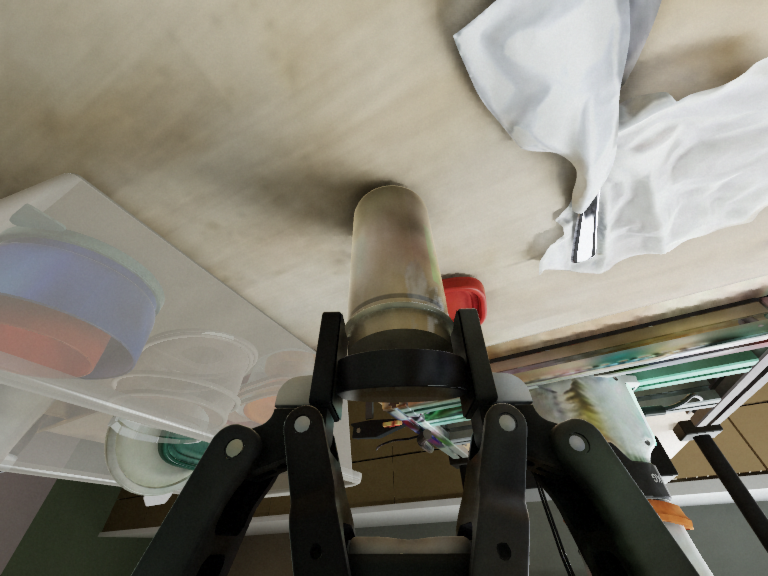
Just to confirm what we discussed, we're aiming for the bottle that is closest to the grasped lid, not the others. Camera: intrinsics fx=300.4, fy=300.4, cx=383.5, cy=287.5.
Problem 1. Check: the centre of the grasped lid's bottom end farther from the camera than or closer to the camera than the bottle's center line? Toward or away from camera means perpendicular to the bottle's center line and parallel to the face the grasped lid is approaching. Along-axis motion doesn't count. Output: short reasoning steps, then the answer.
Leading end at (399, 365), bottle at (400, 357)
Gap along the axis ≈ 7.4 mm
Pushed straight on, it lands at (398, 348)
Its miss has a component of 9.6 px closer to the camera
Scale that way ≈ 1.19 px/mm
Offset = 9.6 / 1.19 = 8.1 mm
=> closer
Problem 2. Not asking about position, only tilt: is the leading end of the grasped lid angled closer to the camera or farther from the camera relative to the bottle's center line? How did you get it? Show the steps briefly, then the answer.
Leading end at (399, 365)
10 mm back along its center line: (400, 391)
If it were straight, that would be at (401, 389)
The difference has a component of 2.8 px farther from the camera
At about 1.08 px/mm, that's 2.8 / 1.08 = 2.6 mm
Its back end leans asin(2.6 / 10) = 15° that way, so its leading end points closer to the camera
=> closer
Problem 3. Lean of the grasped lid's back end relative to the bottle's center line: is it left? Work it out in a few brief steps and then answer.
Leading end at (399, 365)
10 mm back along its center line: (400, 391)
If it were straight, that would be at (401, 389)
The difference has a component of 0.8 px left
At about 2.68 px/mm, that's 0.8 / 2.68 = 0.3 mm
Its back end leans asin(0.3 / 10) = 2° that way, so its leading end points right
=> yes
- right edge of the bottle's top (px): (453, 354)
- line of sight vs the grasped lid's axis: 78°
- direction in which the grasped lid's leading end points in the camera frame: [-0.01, -0.90, 0.44]
